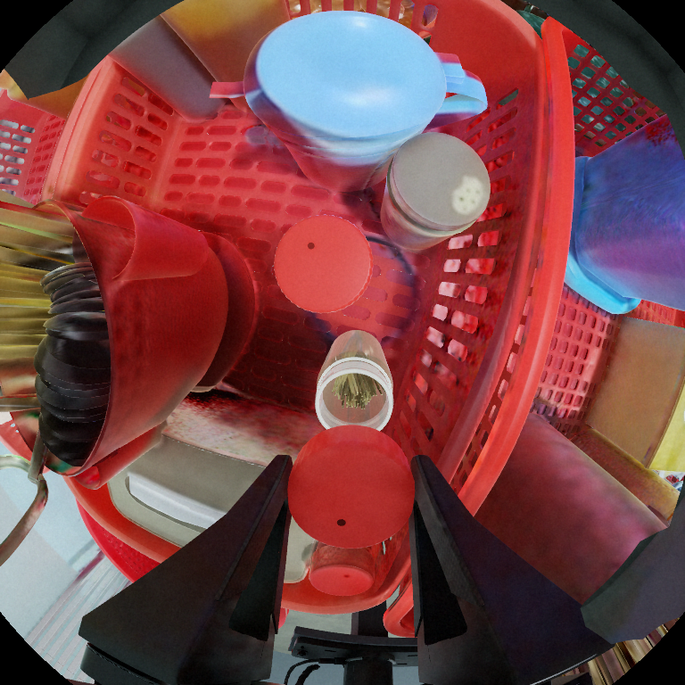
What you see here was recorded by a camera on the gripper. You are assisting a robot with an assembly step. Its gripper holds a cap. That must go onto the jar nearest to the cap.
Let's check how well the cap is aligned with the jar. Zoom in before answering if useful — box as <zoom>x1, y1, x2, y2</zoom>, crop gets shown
<zoom>150, 260, 440, 550</zoom>
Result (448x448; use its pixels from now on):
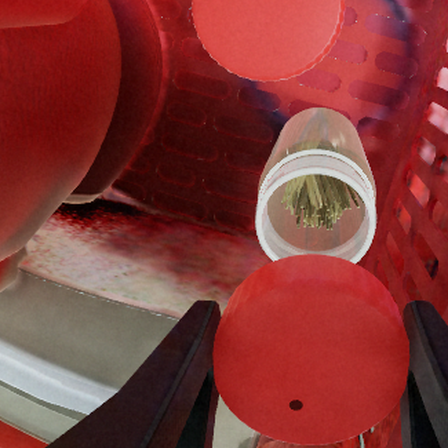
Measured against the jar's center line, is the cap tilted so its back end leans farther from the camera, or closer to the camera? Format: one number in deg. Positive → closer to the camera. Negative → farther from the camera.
9
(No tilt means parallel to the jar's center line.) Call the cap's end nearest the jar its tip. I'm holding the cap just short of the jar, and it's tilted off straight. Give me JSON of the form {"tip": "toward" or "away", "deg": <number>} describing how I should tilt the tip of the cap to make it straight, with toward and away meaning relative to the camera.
{"tip": "toward", "deg": 9}
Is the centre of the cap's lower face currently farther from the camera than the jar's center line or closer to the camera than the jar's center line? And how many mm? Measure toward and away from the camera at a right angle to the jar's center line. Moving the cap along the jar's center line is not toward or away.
Farther, 15.7 mm
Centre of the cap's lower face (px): (311, 337)
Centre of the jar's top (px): (315, 226)
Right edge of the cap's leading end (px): (401, 338)
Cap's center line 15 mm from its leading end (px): (310, 370)
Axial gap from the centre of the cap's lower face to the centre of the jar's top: 32.0 mm
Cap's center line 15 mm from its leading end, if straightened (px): (309, 378)
